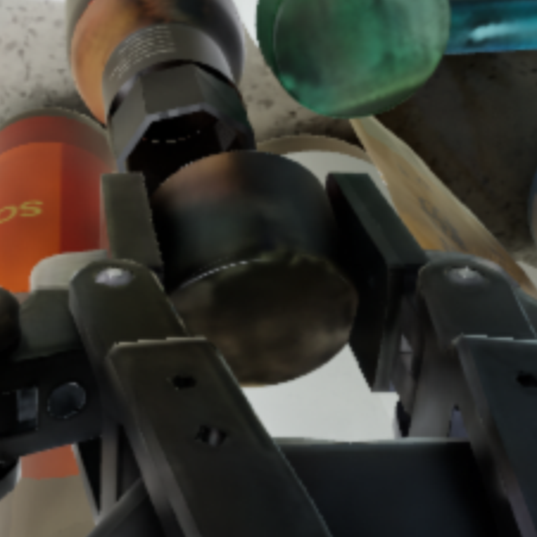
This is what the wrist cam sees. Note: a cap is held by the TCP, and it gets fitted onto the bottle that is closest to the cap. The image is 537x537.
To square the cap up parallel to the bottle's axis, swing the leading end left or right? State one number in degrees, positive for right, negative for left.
-4
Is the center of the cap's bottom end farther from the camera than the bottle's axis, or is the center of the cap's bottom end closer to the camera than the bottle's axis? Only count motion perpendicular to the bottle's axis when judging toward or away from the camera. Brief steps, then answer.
Leading end at (234, 221), bottle at (189, 170)
Gap along the axis ≈ 13.5 mm
Pushed straight on, it lands at (223, 188)
Its miss has a component of 26.7 px farther from the camera
Scale that way ≈ 4.65 px/mm
Offset = 26.7 / 4.65 = 5.7 mm
Answer: Farther
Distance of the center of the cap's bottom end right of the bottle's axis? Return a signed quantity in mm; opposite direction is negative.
5.3
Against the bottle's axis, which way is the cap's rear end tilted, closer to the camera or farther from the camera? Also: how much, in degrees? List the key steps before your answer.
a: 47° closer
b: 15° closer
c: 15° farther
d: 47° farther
If it were straight, the cap would be seen about 30° from end-on
It's seen about 45° from end-on
Its rear end leans 45 - 30 = 15° farther from the camera, so its leading end points closer to the camera
Answer: c
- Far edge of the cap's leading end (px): (253, 281)
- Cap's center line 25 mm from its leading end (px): (256, 330)
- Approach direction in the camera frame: [-0.01, -0.44, 0.90]
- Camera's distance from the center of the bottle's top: 18.2 cm
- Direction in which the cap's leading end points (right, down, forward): [-0.01, -0.66, 0.75]
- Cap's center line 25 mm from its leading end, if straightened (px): (259, 298)
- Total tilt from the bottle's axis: 15°
